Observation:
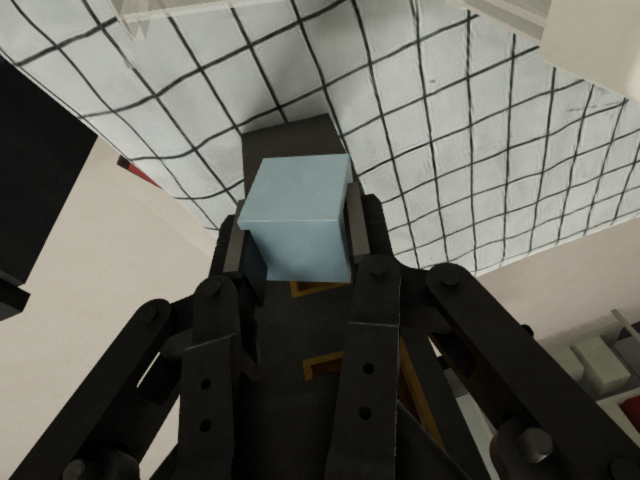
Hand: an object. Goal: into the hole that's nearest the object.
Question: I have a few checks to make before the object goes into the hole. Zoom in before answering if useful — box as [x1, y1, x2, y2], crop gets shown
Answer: [120, 80, 440, 400]
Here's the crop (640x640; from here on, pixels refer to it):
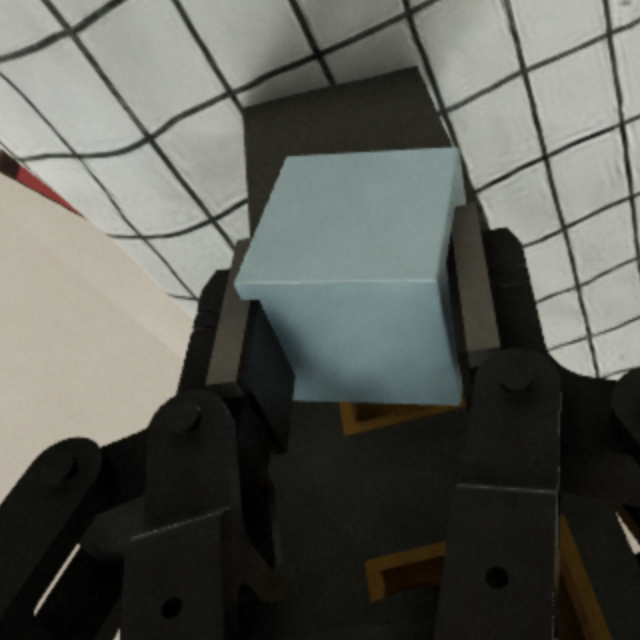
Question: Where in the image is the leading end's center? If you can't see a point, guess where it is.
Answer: (388, 335)
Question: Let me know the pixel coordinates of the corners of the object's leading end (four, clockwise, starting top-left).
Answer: (328, 276), (476, 274), (461, 406), (291, 401)
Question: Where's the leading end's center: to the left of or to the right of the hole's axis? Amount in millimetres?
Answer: Left, 5.2 mm
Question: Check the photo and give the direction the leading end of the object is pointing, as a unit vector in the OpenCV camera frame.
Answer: [0.17, 0.65, 0.74]
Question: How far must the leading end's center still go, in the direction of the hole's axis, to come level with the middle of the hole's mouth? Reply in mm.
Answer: 29.1 mm
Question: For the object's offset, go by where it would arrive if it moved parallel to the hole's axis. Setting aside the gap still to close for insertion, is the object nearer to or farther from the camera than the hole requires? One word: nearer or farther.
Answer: nearer
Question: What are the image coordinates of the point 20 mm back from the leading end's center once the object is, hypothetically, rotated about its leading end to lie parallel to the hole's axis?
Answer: (372, 268)
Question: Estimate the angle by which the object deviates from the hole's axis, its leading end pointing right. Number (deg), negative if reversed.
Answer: 2
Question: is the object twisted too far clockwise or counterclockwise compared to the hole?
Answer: clockwise
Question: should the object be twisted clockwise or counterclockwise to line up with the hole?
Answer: counterclockwise
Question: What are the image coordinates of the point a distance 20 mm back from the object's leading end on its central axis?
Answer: (369, 269)
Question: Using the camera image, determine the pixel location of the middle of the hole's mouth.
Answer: (413, 348)
